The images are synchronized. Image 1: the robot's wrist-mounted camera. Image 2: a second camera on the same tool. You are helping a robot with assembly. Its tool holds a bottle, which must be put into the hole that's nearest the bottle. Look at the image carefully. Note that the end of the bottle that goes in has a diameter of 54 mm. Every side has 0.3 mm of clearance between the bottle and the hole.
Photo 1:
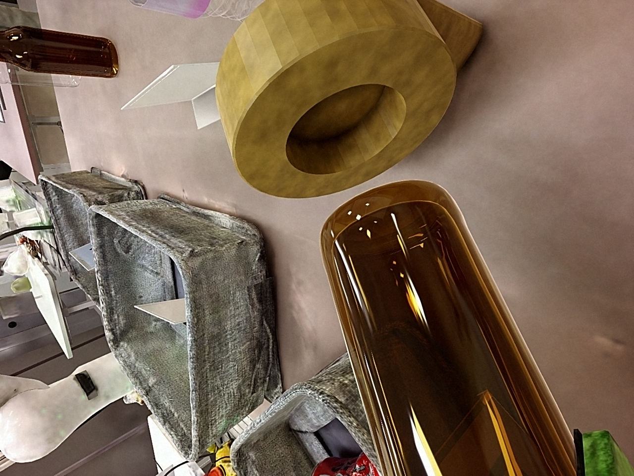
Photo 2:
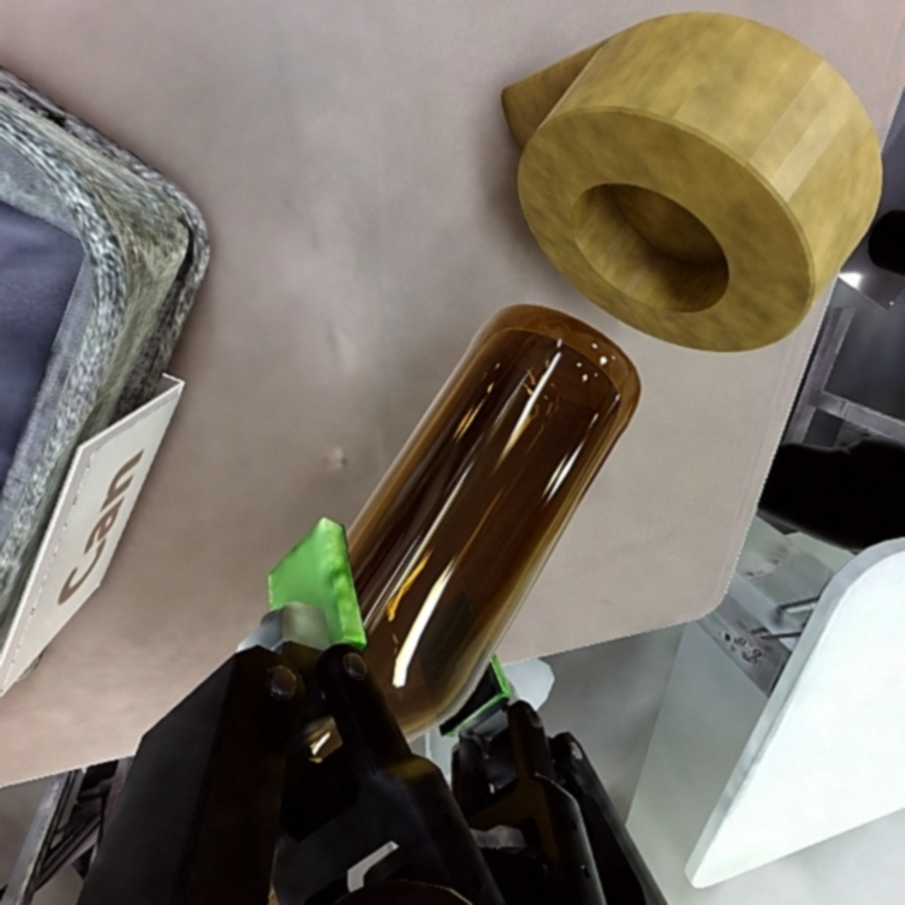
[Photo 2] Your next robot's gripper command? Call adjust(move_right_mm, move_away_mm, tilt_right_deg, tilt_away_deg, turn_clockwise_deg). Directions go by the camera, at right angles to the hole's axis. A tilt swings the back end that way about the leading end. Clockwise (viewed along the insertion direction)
adjust(0.5, 0.6, -4, 5, 0)
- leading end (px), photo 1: [380, 215]
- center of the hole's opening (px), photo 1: [346, 136]
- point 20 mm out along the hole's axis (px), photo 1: [363, 173]
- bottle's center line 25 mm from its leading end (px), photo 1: [402, 274]
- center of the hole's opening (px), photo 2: [643, 254]
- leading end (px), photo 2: [568, 352]
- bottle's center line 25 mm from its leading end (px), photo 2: [527, 418]
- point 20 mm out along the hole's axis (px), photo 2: [606, 303]
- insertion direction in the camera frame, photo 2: [0.60, -0.80, 0.04]
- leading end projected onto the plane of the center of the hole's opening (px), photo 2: [642, 252]
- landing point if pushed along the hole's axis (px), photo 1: [345, 137]
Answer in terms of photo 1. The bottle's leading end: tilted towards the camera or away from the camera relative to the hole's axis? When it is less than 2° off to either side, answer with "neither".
away
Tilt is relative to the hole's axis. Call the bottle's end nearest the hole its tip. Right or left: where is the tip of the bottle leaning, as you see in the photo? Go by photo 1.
right
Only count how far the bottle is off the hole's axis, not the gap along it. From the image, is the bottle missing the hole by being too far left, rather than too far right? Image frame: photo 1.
Yes
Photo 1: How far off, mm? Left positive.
0.8 mm
